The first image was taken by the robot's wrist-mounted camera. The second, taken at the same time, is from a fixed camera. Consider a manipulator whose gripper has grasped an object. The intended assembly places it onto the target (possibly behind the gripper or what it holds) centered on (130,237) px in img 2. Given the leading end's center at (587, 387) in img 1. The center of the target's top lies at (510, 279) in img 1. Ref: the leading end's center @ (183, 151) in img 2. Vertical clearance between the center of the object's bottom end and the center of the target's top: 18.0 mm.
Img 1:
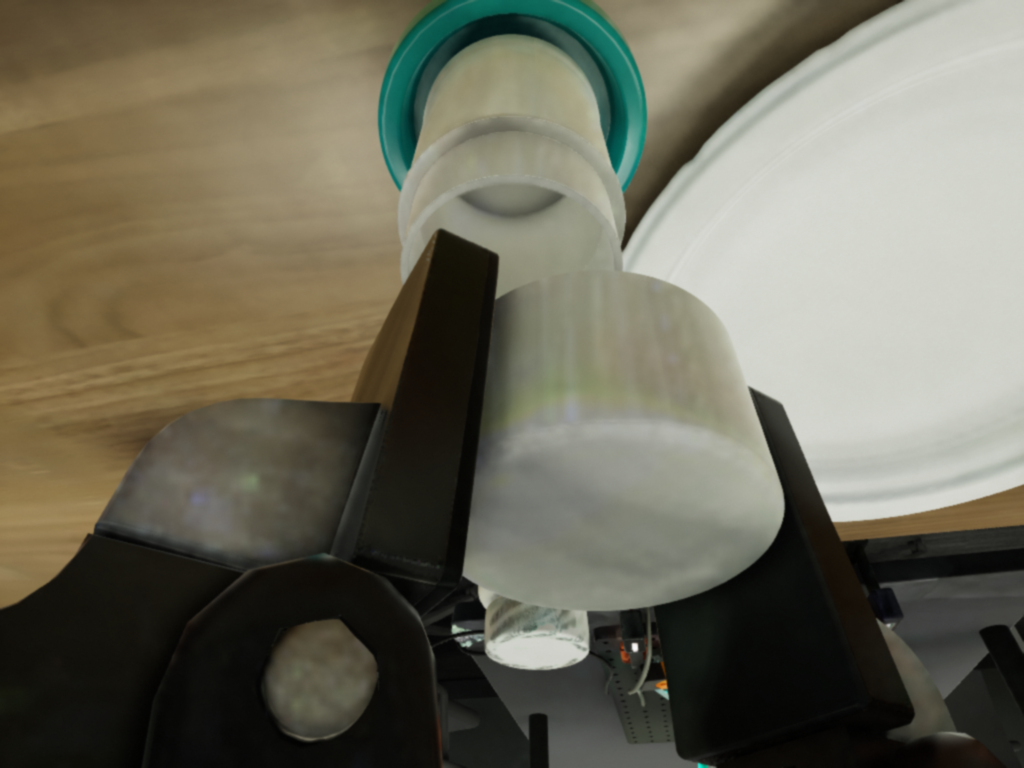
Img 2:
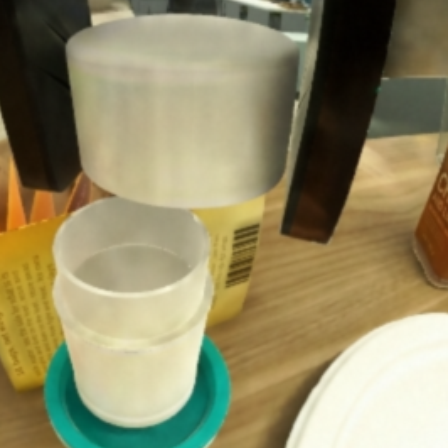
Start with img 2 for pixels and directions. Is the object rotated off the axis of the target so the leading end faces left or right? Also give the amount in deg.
right, 1°

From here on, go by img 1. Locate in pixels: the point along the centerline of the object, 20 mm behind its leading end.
(601, 543)

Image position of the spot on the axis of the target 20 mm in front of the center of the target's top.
(508, 387)

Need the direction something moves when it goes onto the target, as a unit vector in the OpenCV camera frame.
[0.01, -0.72, 0.70]

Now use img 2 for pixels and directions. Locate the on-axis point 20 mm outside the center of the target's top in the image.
(124, 140)

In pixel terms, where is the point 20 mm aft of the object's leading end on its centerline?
(181, 28)

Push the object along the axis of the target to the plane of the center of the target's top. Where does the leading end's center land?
(180, 237)

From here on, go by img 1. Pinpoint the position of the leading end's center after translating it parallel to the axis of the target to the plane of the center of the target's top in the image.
(577, 291)
